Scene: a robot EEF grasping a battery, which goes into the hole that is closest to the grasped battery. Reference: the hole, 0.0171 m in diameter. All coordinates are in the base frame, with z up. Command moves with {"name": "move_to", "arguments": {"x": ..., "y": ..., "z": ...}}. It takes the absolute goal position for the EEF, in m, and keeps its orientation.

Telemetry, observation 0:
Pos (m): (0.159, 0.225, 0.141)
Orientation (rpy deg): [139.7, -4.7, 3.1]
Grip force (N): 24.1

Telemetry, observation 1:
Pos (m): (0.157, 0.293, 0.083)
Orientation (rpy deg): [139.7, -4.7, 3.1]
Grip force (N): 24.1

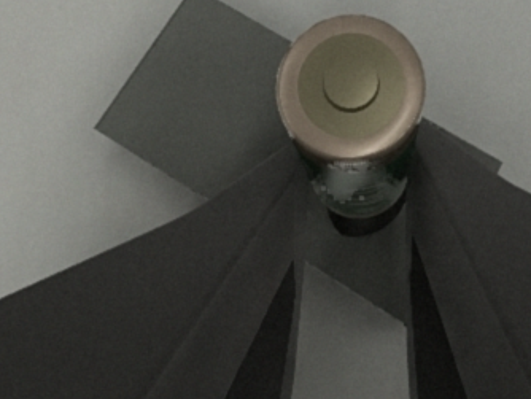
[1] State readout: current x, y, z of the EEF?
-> (0.157, 0.293, 0.083)

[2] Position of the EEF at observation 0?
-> (0.159, 0.225, 0.141)
